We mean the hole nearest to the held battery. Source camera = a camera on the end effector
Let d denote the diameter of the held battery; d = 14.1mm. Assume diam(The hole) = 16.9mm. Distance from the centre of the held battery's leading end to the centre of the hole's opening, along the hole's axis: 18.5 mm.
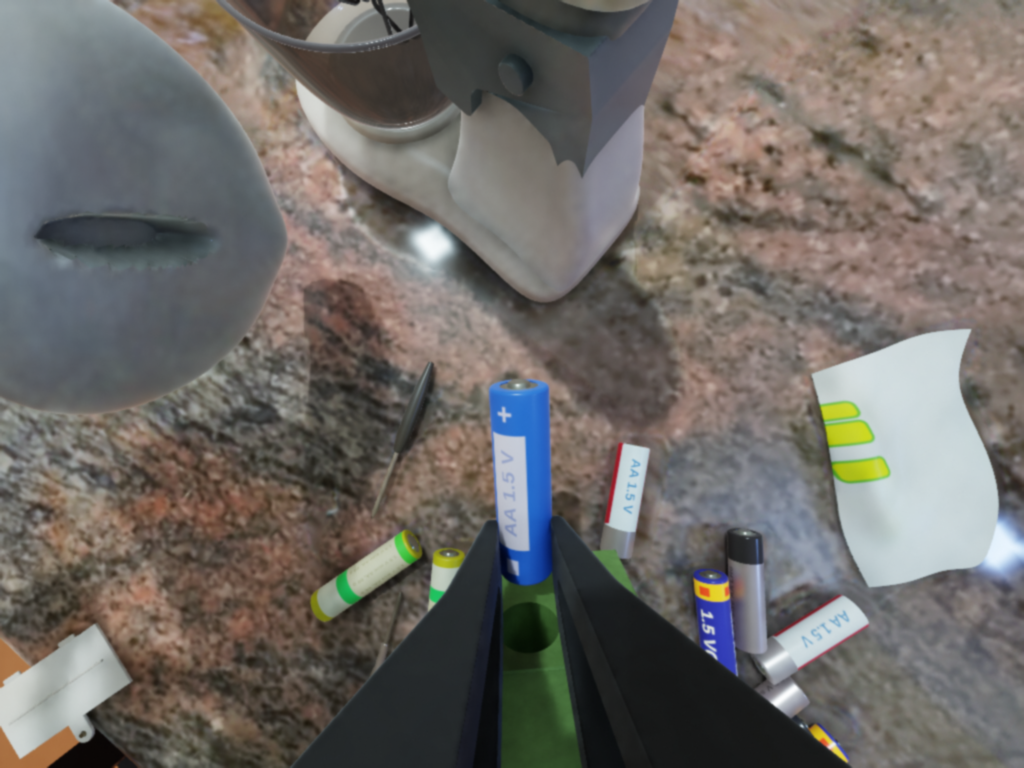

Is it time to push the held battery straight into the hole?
Yes. It's lined up and straight, so guide it straight in.
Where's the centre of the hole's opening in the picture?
(528, 625)
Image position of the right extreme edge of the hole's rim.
(559, 624)
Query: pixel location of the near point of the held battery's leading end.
(527, 588)
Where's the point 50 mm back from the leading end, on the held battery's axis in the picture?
(518, 382)
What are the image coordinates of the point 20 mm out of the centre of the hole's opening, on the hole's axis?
(524, 562)
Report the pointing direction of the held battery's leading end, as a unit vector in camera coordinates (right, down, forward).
[0.04, 0.97, 0.23]
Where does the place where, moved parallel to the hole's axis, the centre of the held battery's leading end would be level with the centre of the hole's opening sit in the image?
(529, 627)
